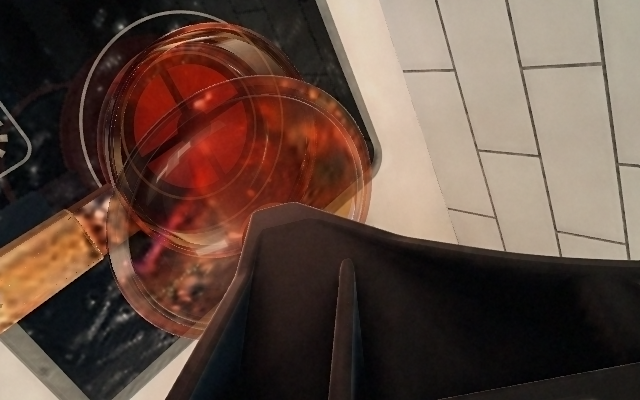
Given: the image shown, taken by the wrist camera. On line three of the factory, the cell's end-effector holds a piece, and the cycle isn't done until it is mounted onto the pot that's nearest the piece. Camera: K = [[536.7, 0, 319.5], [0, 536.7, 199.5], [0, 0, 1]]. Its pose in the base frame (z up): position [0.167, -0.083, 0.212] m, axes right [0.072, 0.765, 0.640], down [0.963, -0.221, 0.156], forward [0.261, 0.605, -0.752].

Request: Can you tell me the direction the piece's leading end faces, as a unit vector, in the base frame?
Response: [-0.21, 0.14, -0.97]

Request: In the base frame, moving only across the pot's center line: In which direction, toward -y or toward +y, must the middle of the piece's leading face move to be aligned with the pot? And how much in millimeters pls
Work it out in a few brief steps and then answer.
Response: Move toward the bottom of the picture ≈ -21.2 mm, along [0.92, -0.38, 0.00]
Move further from the camera ≈ 13.4 mm, along [0.38, 0.92, 0.00]
y: -21.2 × -0.38 + 13.4 × 0.92 = 20.4 mm
=> +y, 20.4 mm

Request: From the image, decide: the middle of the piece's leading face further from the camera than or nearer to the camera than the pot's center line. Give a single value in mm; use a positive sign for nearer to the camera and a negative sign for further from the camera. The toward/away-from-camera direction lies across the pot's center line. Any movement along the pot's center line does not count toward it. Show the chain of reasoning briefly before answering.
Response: Leading end at x=253, y=216, pot at x=225, y=144
Gap along the axis ≈ 48.8 mm
Pushed straight on, it lands at x=180, y=192
Its miss has a component of 32.5 px nearer to the camera
Scale that way ≈ 2.42 px/mm
Offset = 32.5 / 2.42 = 13.4 mm
=> 13.4

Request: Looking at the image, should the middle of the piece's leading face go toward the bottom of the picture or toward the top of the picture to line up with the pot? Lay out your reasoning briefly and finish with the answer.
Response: Leading end at x=253, y=216, pot at x=225, y=144
Gap along the axis ≈ 48.8 mm
Pushed straight on, it lands at x=180, y=192
Its miss has a component of 57.1 px toward the bottom of the picture
Scale that way ≈ 2.69 px/mm
Offset = 57.1 / 2.69 = 21.2 mm
=> up

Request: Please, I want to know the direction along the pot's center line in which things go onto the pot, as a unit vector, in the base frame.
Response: [0.00, 0.00, -1.00]

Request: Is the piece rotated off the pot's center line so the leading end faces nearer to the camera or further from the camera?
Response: further

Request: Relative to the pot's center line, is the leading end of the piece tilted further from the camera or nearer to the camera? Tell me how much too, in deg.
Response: further, 3 deg

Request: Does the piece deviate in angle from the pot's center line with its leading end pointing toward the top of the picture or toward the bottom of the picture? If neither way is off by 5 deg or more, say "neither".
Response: up

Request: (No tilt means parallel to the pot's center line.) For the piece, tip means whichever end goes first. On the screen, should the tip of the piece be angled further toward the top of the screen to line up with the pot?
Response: No

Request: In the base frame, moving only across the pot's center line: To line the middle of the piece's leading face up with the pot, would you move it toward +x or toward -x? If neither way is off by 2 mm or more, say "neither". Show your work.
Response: Move toward the bottom of the picture ≈ -21.2 mm, along [0.92, -0.38, 0.00]
Move further from the camera ≈ 13.4 mm, along [0.38, 0.92, 0.00]
x: -21.2 × 0.92 + 13.4 × 0.38 = -14.4 mm
=> -x

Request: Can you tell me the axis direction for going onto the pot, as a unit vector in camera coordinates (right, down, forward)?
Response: [-0.64, -0.16, 0.75]

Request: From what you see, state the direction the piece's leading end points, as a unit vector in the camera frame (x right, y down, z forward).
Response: [-0.52, -0.39, 0.76]

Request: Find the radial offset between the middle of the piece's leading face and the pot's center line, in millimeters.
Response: 25.1 mm
